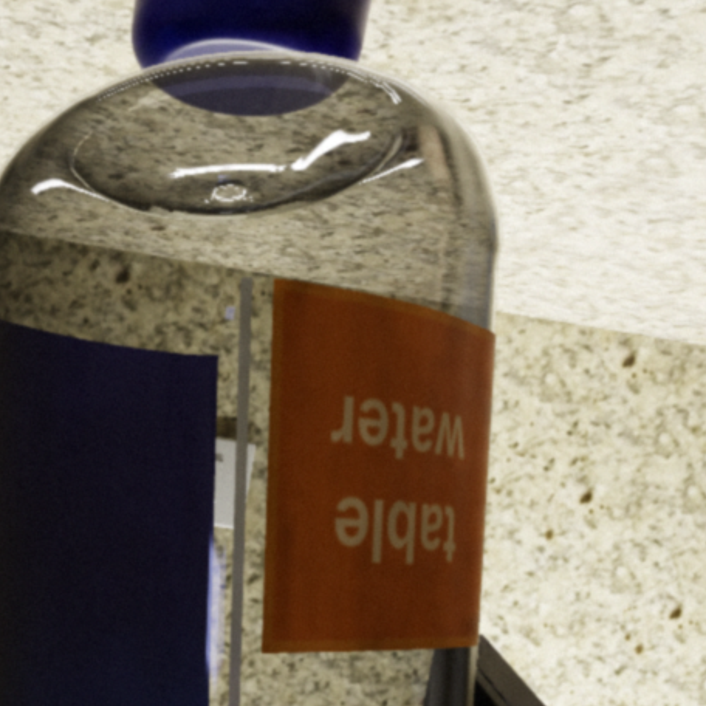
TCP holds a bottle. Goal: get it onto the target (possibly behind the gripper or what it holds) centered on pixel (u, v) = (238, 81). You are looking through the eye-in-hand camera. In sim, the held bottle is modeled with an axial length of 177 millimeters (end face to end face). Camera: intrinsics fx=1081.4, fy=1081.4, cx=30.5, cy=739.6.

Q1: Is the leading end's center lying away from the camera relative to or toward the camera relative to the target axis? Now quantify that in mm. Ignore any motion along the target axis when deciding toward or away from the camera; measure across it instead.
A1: 0.1 mm toward
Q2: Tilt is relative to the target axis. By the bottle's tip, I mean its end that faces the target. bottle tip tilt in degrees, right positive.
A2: -8
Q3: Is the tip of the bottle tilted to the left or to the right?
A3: The tip is tilted to the left.
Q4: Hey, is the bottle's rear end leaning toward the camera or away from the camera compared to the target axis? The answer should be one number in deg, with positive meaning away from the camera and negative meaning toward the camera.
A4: -1
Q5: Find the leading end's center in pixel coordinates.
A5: (231, 144)
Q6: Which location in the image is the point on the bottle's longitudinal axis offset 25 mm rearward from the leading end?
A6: (225, 336)
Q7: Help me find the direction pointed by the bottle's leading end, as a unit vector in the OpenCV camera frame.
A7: [0.01, -0.99, -0.13]
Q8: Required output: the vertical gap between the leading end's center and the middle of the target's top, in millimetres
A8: 8.0
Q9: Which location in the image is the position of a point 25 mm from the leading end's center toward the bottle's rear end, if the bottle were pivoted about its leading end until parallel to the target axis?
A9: (200, 336)
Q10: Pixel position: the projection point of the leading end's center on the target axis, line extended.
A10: (228, 144)
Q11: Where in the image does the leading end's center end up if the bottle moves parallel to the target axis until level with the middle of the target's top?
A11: (241, 81)
